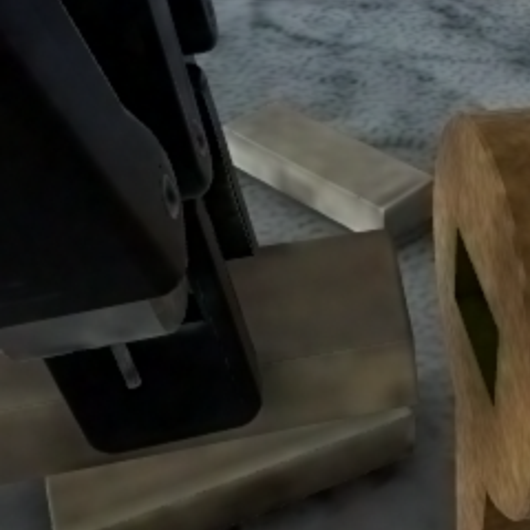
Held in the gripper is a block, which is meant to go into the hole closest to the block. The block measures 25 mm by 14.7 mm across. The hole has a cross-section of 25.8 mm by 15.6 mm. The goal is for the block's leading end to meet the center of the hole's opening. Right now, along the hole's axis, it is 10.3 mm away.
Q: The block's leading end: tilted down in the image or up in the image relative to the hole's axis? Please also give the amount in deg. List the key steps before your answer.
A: Leading end at [405, 312]
50 mm back along its center line: [49, 372]
If it were straight, that would be at [40, 368]
The difference has a component of 5.1 px down in the image
At about 7.27 px/mm, that's 5.1 / 7.27 = 0.7 mm
Its tail end leans asin(0.7 / 50) = 1° that way, so its leading end points up in the image
=> up, 1 degree

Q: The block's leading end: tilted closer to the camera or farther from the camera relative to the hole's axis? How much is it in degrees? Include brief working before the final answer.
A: Leading end at [405, 312]
50 mm back along its center line: [49, 372]
If it were straight, that would be at [40, 368]
The difference has a component of 7.2 px farther from the camera
At about 1.76 px/mm, that's 7.2 / 1.76 = 4.1 mm
Its tail end leans asin(4.1 / 50) = 5° that way, so its leading end points closer to the camera
=> closer, 5 degrees

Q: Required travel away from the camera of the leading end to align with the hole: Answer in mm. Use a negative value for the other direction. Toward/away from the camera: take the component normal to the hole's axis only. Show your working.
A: Leading end at [405, 312], hole at [474, 312]
Gap along the axis ≈ 10.3 mm
Pushed straight in, it lands at [470, 302]
Its miss has a component of 2.7 px farther from the camera
Scale that way ≈ 1.3 px/mm
Offset = 2.7 / 1.3 = 2.1 mm
=> -2.1

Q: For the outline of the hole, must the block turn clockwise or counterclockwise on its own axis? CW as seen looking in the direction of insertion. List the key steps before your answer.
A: Across its leading end, its midline runs from [394, 258] to [417, 373]
Matched to the hole, that would run from [395, 261] to [417, 370]
So it's rolled about 3° clockwise
=> counterclockwise
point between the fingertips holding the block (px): [191, 349]
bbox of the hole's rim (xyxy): [454, 224, 499, 409]
